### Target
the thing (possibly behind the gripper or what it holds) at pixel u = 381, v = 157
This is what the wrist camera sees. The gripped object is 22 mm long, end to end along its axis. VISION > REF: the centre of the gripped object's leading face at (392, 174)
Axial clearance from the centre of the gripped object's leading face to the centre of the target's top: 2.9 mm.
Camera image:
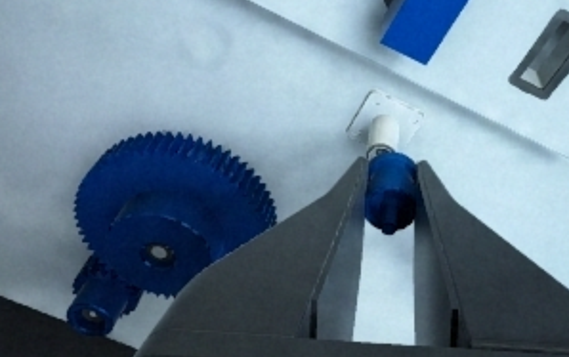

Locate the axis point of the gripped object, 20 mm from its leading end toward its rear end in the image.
(389, 223)

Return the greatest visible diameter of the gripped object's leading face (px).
55 px

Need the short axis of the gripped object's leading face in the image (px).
46 px

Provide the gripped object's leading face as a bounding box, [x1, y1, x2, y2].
[364, 150, 419, 197]

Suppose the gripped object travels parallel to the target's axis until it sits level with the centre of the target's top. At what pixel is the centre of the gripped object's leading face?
(392, 167)

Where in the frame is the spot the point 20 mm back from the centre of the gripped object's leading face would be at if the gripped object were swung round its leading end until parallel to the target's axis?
(387, 228)

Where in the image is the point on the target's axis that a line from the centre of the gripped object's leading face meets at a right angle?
(380, 164)

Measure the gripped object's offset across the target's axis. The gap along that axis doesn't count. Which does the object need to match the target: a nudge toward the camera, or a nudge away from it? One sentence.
It needs a nudge toward the camera.

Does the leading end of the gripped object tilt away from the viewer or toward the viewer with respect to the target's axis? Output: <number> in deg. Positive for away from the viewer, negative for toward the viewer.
3.9

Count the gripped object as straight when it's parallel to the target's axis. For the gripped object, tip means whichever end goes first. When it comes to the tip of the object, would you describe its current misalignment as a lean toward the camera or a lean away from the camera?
Away
